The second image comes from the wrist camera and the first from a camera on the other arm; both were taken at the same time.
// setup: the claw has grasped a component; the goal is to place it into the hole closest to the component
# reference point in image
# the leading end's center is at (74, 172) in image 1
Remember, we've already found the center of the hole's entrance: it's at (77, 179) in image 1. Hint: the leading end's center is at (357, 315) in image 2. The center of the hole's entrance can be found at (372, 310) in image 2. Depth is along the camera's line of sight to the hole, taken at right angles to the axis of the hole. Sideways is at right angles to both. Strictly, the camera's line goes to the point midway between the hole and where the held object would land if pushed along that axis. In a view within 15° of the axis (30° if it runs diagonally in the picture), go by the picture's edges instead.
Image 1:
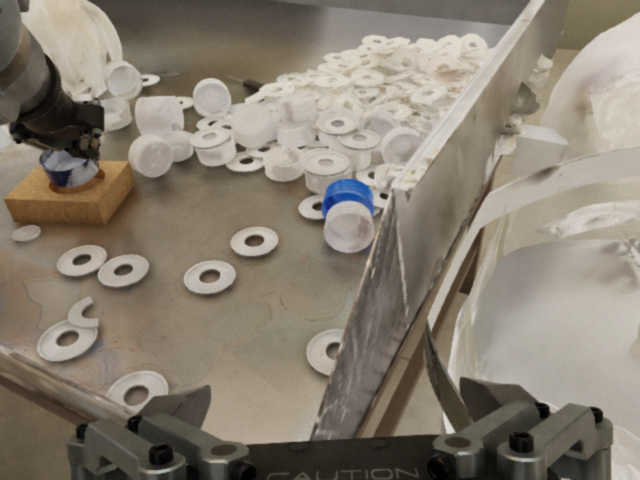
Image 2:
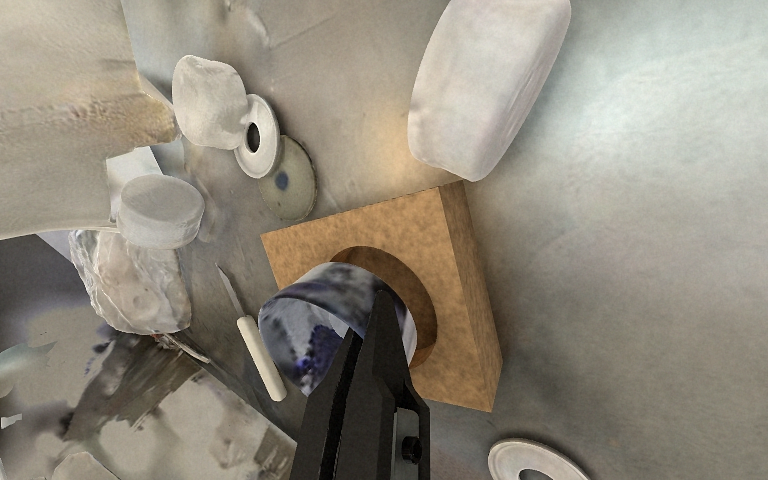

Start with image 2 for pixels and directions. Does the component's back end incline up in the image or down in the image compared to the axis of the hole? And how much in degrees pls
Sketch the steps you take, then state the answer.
Leading end at (357, 315)
20 mm back along its center line: (332, 348)
If it were straight, that would be at (327, 340)
The difference has a component of 8.9 px down in the image
At about 2.55 px/mm, that's 8.9 / 2.55 = 3.5 mm
Its back end leans asin(3.5 / 20) = 10° that way, so its leading end points up in the image
Answer: 10° down

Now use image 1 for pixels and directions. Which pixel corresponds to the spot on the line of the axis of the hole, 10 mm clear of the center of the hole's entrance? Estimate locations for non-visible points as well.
(74, 172)

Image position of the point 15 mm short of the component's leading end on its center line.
(70, 162)

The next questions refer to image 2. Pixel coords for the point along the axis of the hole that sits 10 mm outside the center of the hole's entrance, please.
(360, 321)

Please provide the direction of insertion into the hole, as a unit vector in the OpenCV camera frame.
[0.51, -0.27, 0.82]

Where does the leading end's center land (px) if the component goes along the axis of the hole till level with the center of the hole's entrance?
(368, 305)

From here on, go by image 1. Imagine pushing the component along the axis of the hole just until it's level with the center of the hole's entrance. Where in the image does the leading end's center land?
(77, 178)
